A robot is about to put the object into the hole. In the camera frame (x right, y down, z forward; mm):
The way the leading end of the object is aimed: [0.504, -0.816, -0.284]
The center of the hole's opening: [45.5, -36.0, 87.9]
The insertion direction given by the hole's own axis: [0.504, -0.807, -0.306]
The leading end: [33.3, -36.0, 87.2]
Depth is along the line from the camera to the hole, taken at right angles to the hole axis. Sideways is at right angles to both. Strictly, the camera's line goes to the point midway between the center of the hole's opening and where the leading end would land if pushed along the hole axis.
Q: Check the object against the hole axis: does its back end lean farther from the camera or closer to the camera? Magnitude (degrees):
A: Closer, 1 degree
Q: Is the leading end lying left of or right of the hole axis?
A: Left
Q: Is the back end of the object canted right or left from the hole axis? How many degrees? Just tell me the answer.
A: 0 degrees
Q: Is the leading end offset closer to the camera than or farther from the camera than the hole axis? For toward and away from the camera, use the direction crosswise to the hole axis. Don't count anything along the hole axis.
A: Closer
